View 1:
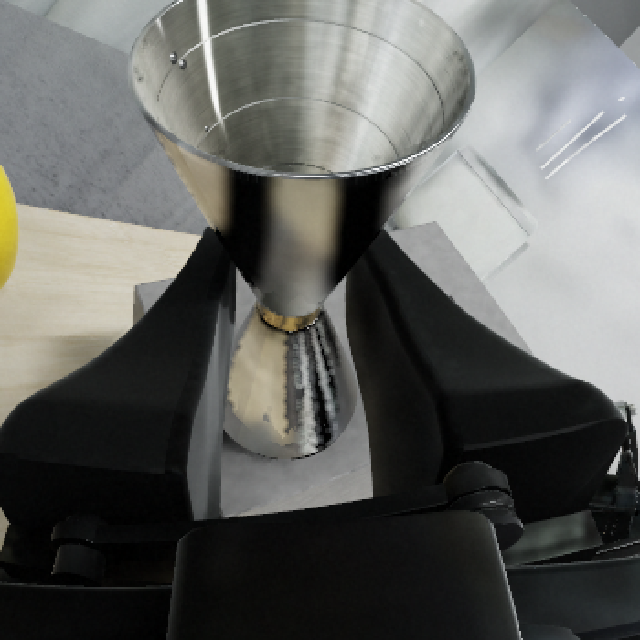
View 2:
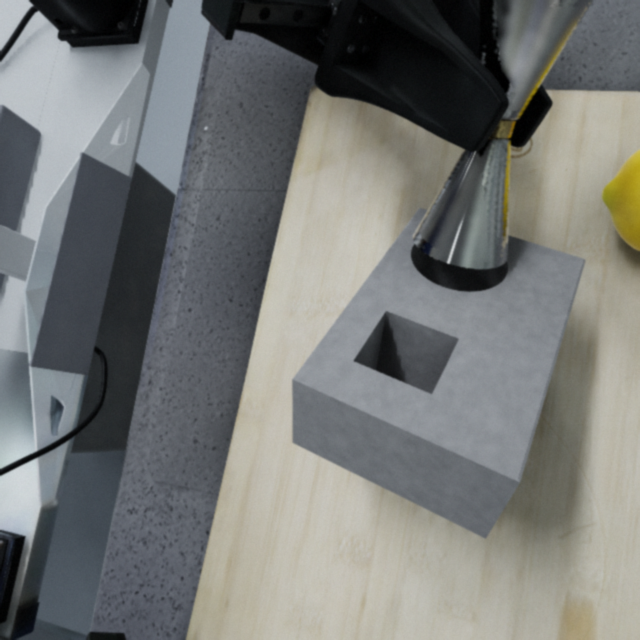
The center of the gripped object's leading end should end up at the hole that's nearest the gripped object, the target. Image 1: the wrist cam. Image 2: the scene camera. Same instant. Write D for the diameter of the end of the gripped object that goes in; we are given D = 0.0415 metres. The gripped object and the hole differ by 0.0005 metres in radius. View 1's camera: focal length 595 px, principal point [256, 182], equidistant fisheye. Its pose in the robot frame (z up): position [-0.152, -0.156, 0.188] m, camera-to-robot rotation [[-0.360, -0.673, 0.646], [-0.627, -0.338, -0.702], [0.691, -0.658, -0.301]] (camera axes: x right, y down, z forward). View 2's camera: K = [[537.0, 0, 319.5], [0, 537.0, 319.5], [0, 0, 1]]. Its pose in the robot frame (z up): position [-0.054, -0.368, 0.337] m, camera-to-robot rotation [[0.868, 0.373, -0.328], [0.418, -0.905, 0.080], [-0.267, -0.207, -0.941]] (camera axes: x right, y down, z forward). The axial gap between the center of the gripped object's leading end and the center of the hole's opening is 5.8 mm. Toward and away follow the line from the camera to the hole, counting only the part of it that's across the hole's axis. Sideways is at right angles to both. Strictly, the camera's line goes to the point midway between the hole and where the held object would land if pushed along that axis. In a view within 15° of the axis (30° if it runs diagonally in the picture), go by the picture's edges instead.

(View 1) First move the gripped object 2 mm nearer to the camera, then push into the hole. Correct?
Not yet. That move goes the wrong way. Tilt the gripped object's rear end 8.1° to the right and 9.6° further from the camera, pivoting on its leading end. Shift the gripped object 2 mm further from the camera. Then guide it straight in.
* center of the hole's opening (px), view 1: [281, 393]
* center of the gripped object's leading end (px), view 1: [284, 389]
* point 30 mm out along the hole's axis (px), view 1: [306, 339]
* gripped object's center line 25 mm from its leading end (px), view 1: [286, 351]
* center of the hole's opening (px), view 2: [459, 259]
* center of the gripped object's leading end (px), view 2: [459, 246]
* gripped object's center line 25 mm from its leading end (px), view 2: [475, 191]
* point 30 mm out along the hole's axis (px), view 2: [475, 201]
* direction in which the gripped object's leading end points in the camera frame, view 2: [-0.13, 0.83, 0.55]
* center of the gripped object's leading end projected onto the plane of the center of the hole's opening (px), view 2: [456, 256]
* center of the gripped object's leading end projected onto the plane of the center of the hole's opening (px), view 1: [280, 398]
